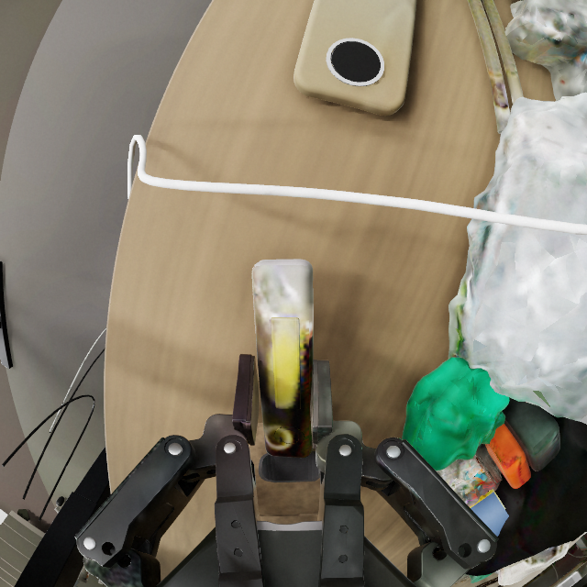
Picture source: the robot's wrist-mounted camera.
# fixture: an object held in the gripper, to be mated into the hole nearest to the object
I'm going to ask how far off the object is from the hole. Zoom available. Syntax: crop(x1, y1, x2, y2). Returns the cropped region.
crop(160, 290, 380, 510)
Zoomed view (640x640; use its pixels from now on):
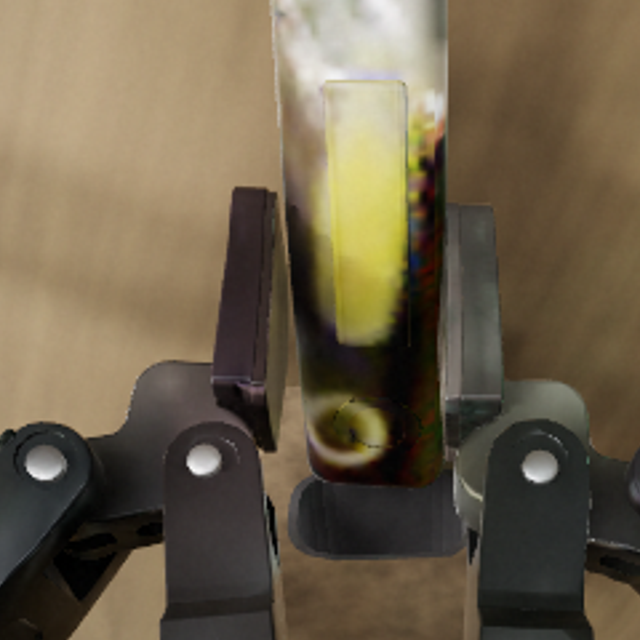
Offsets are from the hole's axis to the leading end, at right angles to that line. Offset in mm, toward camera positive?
-9.2 mm
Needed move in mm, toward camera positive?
9.2 mm
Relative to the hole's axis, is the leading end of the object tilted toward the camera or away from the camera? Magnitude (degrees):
toward, 1 deg
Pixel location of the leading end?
x=377, y=470
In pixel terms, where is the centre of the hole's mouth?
x=382, y=512
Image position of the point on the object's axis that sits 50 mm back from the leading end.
x=368, y=246
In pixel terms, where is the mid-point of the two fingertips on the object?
x=365, y=219
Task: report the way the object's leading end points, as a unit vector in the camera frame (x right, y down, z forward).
[0.02, 0.97, 0.23]
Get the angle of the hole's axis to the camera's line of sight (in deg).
42 deg
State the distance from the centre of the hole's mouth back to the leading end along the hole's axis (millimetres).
2.3 mm
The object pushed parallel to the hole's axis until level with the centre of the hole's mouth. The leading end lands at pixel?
x=378, y=478
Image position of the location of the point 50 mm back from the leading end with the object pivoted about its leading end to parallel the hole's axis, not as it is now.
x=364, y=249
